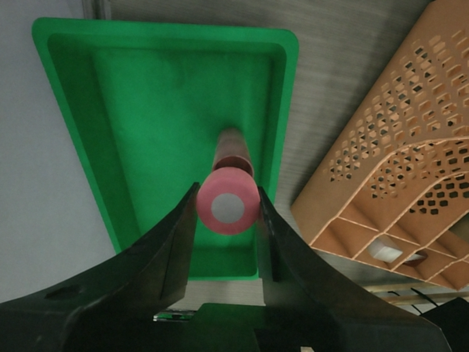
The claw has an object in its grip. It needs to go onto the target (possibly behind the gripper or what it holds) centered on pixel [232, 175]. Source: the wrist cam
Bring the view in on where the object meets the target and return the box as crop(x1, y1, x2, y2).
crop(160, 130, 280, 250)
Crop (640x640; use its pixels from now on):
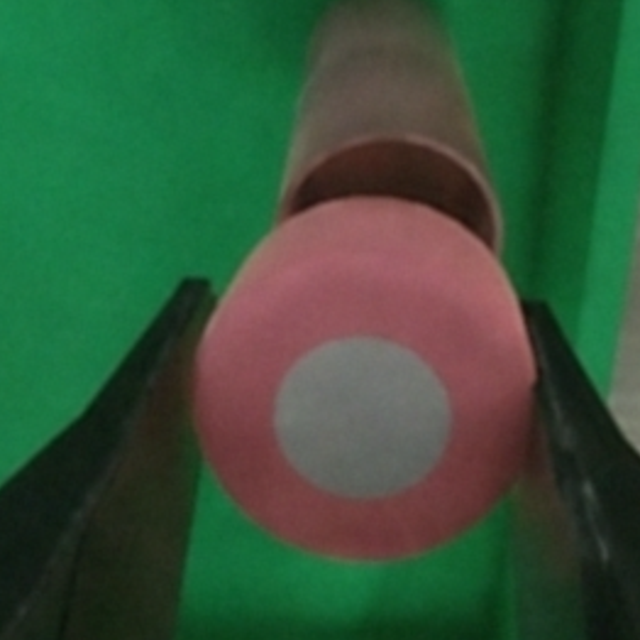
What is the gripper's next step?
Tilt the object's tail end 3° right and 11° farther from the camera, pivoting on its leading end. Shift the object 0.0031 m right and 0.0008 m farther from the camera. Then push it straight on.
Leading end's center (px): (372,343)
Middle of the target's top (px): (389,239)
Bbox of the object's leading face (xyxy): [223, 197, 521, 476]
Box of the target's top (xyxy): [273, 131, 503, 337]
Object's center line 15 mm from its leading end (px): (366,385)
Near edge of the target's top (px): (386,130)
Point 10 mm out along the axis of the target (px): (390,266)
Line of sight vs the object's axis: 22°
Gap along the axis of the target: 0.0346 m
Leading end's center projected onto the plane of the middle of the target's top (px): (371,236)
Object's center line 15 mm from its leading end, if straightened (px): (373,404)
